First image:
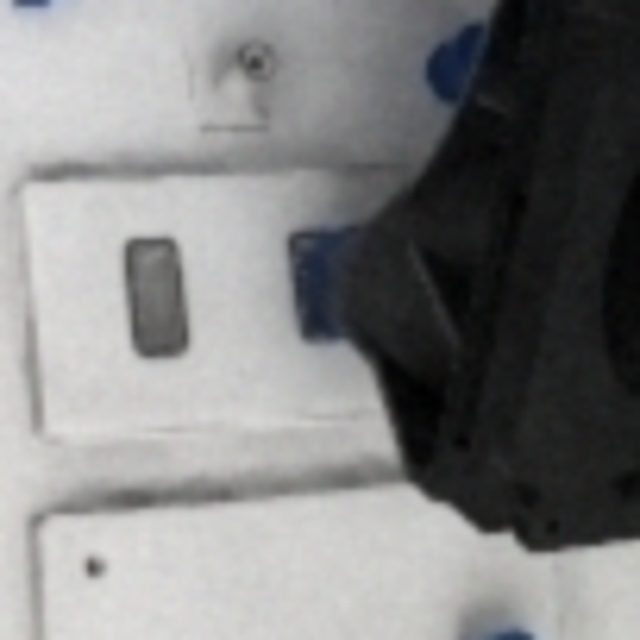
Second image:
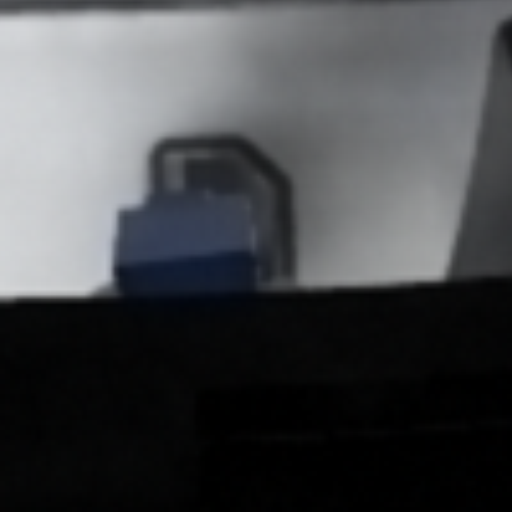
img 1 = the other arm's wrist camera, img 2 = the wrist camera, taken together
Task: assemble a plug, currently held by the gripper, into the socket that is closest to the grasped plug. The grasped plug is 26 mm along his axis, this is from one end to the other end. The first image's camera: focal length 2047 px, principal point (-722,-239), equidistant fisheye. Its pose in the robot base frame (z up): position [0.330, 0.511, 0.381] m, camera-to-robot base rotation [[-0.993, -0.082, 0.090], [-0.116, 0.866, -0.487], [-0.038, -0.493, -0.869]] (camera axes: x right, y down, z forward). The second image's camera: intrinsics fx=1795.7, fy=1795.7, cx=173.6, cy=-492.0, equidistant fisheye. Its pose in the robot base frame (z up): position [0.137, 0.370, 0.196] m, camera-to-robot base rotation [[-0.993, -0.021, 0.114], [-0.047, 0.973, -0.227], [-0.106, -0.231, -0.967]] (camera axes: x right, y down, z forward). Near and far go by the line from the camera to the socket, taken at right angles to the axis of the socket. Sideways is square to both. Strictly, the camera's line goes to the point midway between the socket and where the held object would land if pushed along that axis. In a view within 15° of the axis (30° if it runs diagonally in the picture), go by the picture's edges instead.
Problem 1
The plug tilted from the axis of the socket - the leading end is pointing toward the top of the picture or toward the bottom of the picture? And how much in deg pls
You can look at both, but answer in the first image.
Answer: Hard to tell from this view: somewhere between 33° up and 3° down. I'd look again from closer, or from another side.
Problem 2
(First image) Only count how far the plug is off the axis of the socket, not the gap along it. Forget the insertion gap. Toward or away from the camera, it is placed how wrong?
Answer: Too much toward the camera
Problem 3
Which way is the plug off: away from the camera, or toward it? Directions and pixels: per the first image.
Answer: toward
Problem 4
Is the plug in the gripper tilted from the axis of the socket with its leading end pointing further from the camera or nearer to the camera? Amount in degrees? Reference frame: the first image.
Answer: Can't tell exactly from this view: probably between 7° nearer and 29° further. I'd look again from closer, or from another side.
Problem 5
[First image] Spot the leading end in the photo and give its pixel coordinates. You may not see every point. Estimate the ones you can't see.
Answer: (321,290)
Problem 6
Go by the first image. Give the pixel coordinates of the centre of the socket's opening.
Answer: (324,286)
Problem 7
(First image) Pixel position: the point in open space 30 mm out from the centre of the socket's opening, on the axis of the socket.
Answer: (390,241)
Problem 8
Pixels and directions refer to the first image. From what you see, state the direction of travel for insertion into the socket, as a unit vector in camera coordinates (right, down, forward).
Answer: [0.04, 0.49, 0.87]
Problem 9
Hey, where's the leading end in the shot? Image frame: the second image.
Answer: (196,266)
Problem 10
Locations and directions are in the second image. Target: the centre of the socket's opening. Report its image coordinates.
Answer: (219,247)
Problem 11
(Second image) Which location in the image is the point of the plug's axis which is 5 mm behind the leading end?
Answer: (197,283)
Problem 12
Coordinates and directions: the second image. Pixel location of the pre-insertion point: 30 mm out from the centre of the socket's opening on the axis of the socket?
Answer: (190,307)
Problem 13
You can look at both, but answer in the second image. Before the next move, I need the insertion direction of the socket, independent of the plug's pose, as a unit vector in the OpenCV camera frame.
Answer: [0.11, 0.23, 0.97]
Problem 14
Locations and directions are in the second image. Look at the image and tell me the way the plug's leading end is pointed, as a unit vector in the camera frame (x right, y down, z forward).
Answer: [0.00, 0.07, 1.00]
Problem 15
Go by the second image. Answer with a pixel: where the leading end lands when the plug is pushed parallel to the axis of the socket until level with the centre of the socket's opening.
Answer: (198,261)
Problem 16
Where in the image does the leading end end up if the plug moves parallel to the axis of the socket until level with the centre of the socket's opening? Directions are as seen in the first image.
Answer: (316,293)
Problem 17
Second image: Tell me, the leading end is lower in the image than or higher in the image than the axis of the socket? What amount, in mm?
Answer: 1.5 mm lower
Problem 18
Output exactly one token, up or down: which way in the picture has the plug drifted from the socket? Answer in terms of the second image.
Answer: down
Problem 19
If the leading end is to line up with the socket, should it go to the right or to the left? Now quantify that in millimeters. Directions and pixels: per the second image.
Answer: 2.1 mm right
